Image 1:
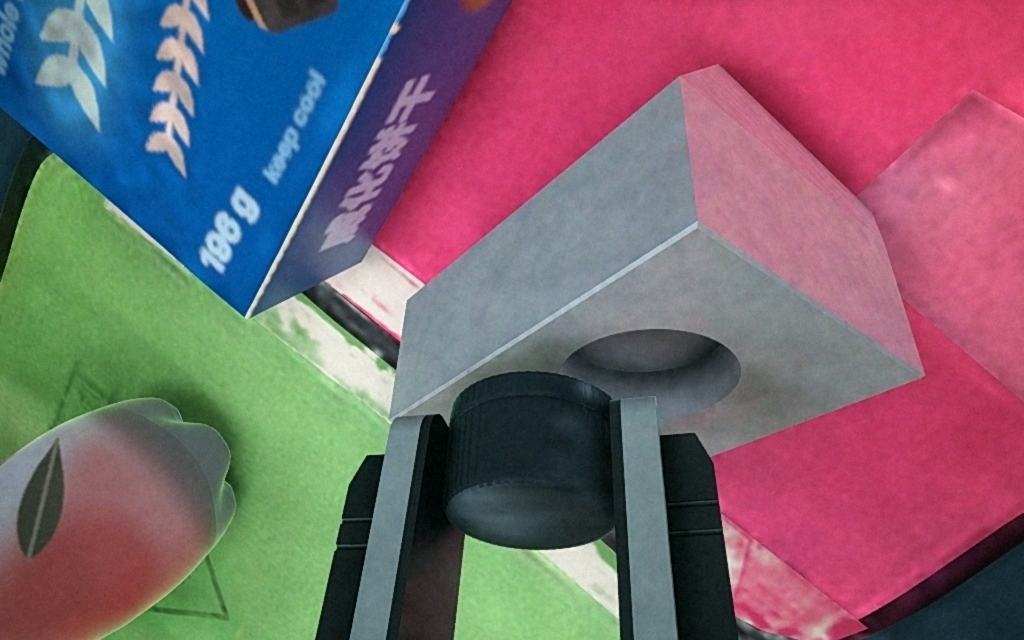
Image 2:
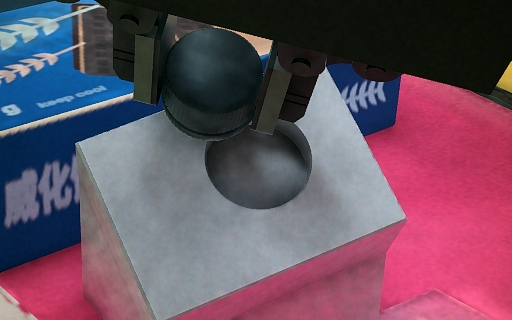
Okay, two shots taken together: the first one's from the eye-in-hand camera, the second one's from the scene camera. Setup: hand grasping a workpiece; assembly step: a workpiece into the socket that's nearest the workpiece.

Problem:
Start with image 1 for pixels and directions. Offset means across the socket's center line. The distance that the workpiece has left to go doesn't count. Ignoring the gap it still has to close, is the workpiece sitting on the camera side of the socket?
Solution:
Yes
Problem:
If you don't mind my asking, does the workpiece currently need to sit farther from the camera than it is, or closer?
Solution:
farther
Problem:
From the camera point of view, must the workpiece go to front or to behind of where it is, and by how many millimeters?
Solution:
To behind, 7 mm
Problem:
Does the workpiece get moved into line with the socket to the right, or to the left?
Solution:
right
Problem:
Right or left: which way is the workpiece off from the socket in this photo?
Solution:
It's off to the left.
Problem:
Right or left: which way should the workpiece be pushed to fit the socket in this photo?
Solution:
It should be pushed to the right.
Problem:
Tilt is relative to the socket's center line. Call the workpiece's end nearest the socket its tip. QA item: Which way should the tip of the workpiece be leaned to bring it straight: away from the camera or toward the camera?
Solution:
The tip should be leaned 2.8° toward the camera.
